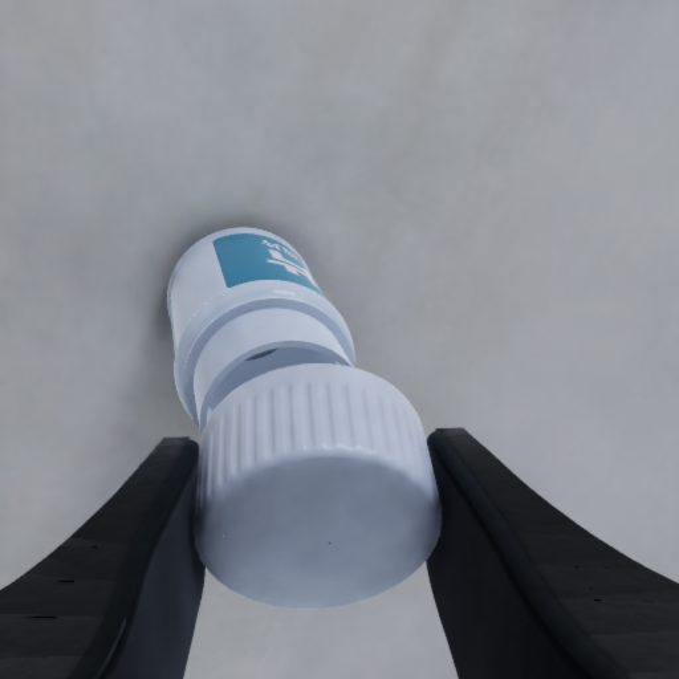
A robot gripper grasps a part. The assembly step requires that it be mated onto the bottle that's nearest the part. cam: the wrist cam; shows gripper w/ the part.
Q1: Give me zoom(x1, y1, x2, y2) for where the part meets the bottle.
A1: zoom(80, 299, 460, 679)
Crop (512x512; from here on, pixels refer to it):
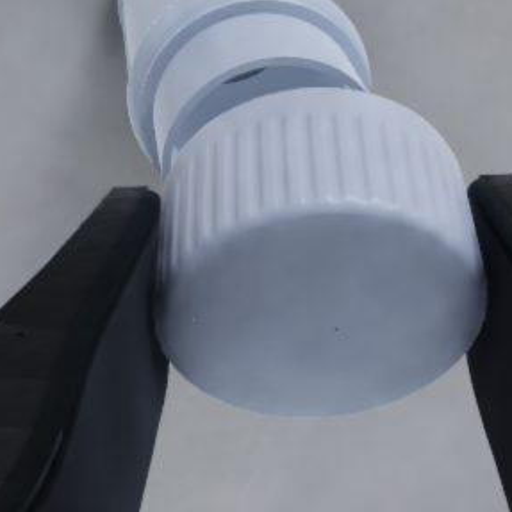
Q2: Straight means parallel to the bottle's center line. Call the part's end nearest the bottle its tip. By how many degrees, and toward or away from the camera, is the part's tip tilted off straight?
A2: 11 degrees, toward the camera.
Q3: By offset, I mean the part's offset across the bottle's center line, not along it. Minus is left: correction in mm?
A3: -2 mm
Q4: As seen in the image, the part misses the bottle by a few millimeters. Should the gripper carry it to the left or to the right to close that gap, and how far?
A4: To the left, 2 mm
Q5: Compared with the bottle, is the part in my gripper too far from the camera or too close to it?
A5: It's too close to the camera.
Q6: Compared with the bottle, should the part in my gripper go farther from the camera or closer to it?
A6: It should go farther from the camera.
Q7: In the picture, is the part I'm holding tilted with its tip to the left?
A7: No
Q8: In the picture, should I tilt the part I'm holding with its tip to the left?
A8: Yes
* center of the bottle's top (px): (277, 162)
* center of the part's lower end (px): (313, 202)
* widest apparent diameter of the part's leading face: 300 px
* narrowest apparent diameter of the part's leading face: 215 px
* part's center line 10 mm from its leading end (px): (318, 266)
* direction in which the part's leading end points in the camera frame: [-0.09, -0.60, 0.80]
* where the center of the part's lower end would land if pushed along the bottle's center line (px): (287, 139)
